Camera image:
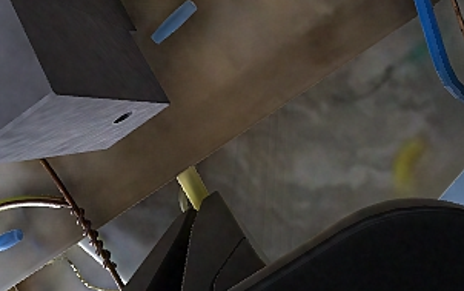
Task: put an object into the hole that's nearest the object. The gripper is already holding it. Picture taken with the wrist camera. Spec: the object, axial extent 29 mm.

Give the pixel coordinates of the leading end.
(184, 171)
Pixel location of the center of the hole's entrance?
(123, 117)
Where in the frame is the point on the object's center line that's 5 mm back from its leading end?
(196, 191)
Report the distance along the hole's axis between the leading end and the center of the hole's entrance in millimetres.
17.0 mm
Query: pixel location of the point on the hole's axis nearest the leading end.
(160, 185)
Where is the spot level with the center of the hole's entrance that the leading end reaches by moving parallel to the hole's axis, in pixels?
(148, 106)
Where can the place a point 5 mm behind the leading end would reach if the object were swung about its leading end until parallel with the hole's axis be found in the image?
(196, 191)
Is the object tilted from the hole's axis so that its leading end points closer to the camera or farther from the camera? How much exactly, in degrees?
farther, 1°
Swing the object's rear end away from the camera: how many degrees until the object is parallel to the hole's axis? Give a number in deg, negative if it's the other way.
1
